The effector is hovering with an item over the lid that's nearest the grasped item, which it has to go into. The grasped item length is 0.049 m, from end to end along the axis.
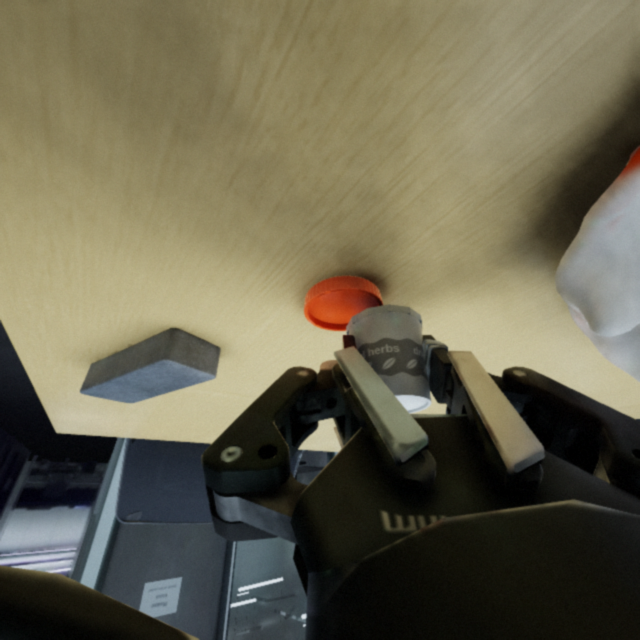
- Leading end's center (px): [383, 326]
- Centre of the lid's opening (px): [343, 312]
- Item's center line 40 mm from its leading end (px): [392, 389]
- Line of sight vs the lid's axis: 57.3 degrees
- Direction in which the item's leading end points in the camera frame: [0.00, -0.84, 0.54]
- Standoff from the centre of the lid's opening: 14 mm
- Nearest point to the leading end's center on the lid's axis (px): [344, 330]
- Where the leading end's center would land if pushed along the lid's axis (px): [380, 307]
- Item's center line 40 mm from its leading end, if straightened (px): [393, 389]
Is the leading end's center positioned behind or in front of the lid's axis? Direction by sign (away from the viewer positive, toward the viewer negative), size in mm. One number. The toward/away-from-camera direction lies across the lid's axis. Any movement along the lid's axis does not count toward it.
-1
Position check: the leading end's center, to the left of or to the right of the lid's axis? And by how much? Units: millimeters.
Right, 24 mm
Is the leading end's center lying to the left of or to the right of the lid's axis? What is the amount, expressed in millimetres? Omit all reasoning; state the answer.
Right, 24 mm
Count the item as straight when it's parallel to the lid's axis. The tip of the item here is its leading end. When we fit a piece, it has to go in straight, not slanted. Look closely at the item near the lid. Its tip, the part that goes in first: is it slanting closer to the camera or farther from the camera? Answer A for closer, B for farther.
B
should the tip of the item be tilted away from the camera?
no
